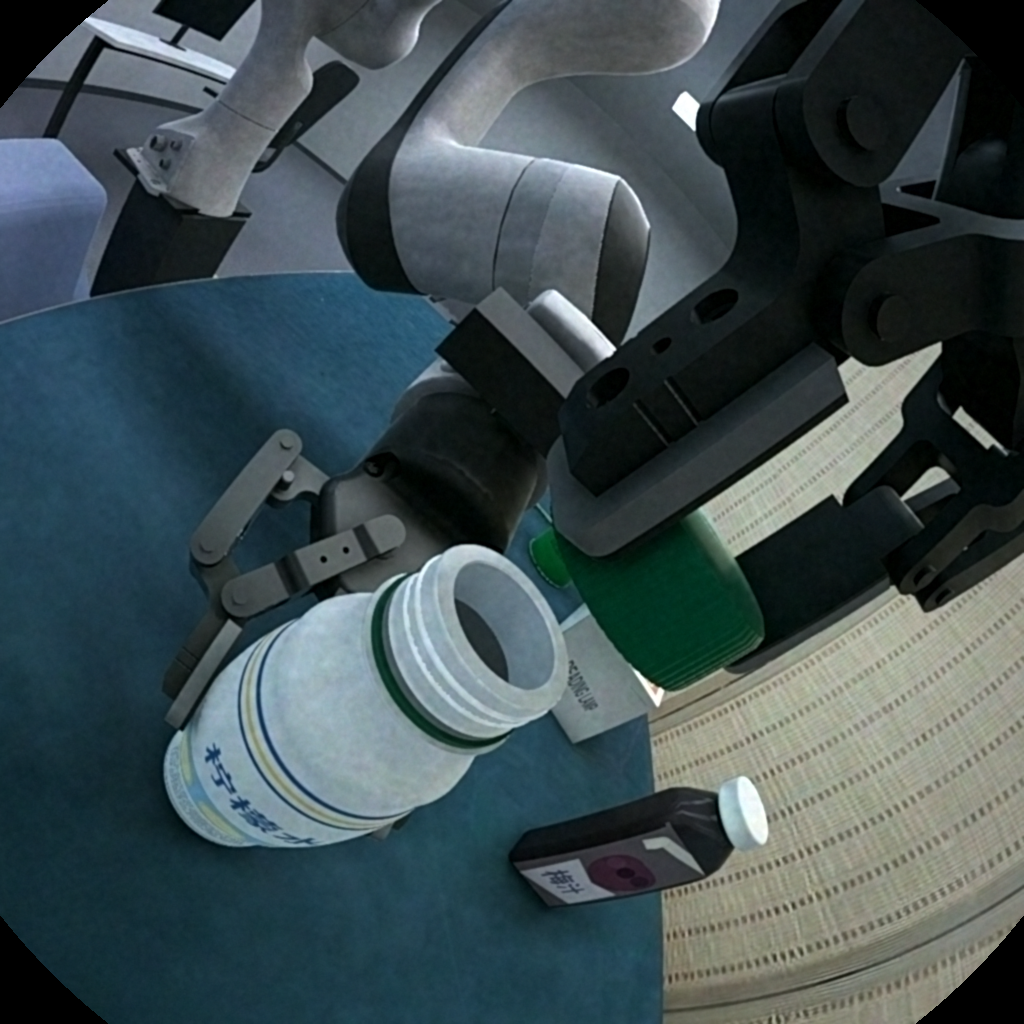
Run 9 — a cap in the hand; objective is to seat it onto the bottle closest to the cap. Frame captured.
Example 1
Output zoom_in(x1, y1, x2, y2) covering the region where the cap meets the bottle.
zoom_in(390, 470, 820, 900)
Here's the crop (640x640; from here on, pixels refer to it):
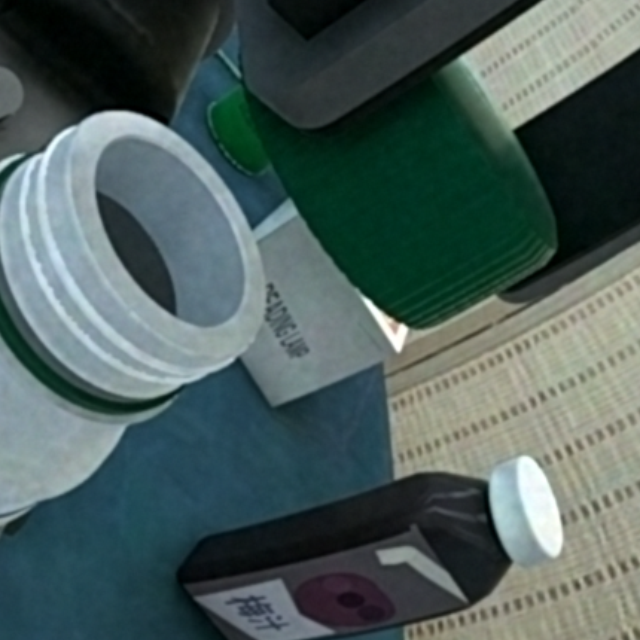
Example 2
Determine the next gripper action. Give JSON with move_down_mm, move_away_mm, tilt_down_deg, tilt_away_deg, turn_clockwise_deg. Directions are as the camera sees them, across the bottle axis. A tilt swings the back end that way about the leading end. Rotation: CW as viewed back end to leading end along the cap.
{"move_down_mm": -5.5, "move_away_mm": -8.2, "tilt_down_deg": 0, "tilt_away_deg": 0, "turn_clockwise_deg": 0}
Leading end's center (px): (352, 171)
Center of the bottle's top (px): (178, 227)
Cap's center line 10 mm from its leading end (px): (421, 125)
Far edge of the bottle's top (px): (235, 196)
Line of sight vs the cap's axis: 72.9°
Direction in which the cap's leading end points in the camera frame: [-0.72, 0.56, 0.40]
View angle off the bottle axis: 57.6°
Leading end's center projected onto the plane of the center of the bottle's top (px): (230, 246)
